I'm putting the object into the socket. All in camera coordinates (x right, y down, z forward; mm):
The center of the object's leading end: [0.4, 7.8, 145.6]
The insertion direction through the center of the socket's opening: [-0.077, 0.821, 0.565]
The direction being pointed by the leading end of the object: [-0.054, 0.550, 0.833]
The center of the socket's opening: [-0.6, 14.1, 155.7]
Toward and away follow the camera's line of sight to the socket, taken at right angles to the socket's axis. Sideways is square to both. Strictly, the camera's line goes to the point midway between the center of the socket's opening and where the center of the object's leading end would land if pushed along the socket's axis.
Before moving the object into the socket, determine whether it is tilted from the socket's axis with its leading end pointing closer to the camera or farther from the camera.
farther
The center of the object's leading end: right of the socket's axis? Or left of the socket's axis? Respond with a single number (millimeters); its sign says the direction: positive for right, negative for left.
0.5
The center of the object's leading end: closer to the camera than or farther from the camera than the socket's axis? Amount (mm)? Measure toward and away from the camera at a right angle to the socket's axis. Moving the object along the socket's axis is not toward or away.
4.7 mm closer
